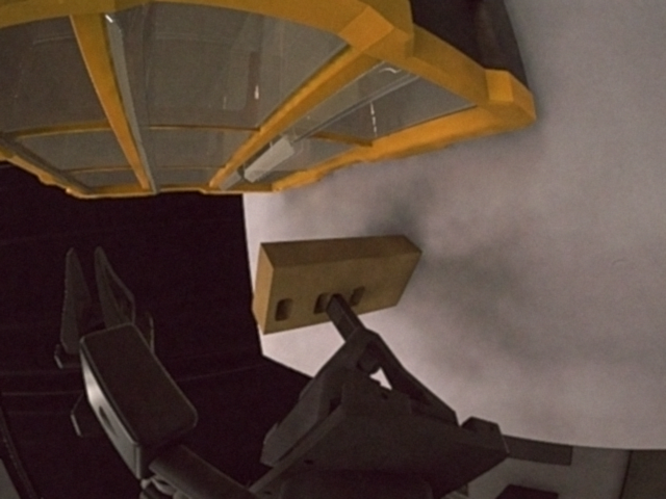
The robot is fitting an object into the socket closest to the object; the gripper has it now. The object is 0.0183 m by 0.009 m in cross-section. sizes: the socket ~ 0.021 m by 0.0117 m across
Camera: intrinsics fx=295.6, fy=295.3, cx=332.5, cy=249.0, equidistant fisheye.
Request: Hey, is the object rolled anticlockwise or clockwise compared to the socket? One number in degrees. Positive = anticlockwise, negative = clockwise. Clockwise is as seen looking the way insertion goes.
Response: -5
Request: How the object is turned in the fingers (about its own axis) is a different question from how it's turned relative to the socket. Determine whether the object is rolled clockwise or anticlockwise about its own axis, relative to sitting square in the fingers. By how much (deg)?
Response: Anticlockwise, 11°
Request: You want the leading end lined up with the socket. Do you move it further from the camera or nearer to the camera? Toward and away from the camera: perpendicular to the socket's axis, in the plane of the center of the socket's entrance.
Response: Nearer
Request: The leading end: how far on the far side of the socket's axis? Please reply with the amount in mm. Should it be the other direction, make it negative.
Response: 4.5
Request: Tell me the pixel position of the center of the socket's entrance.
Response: (322, 303)
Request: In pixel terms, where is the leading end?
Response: (332, 301)
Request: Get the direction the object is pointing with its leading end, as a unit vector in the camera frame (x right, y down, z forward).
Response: [-0.46, -0.57, 0.68]
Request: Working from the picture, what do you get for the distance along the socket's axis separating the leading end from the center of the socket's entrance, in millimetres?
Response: 0.2 mm
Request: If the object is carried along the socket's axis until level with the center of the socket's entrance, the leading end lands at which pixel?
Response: (332, 301)
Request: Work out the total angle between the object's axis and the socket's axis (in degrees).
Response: 0°
